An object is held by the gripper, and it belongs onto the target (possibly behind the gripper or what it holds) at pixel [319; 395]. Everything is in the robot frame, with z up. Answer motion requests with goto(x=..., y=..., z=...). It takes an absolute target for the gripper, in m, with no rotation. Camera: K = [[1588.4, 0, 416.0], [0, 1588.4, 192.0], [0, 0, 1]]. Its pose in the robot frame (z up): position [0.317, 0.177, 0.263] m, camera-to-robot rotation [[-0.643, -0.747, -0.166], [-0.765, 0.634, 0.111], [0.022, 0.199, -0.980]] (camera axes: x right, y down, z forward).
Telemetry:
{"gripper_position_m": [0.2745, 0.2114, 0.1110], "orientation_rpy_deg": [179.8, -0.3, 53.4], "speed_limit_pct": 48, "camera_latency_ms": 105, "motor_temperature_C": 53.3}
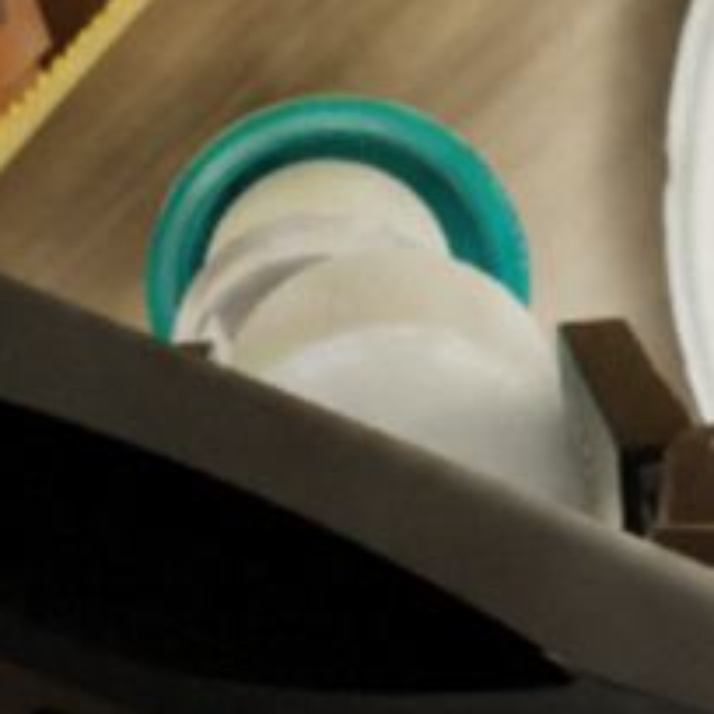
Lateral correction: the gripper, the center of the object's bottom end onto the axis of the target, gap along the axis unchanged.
goto(x=0.2774, y=0.2183, z=0.1110)
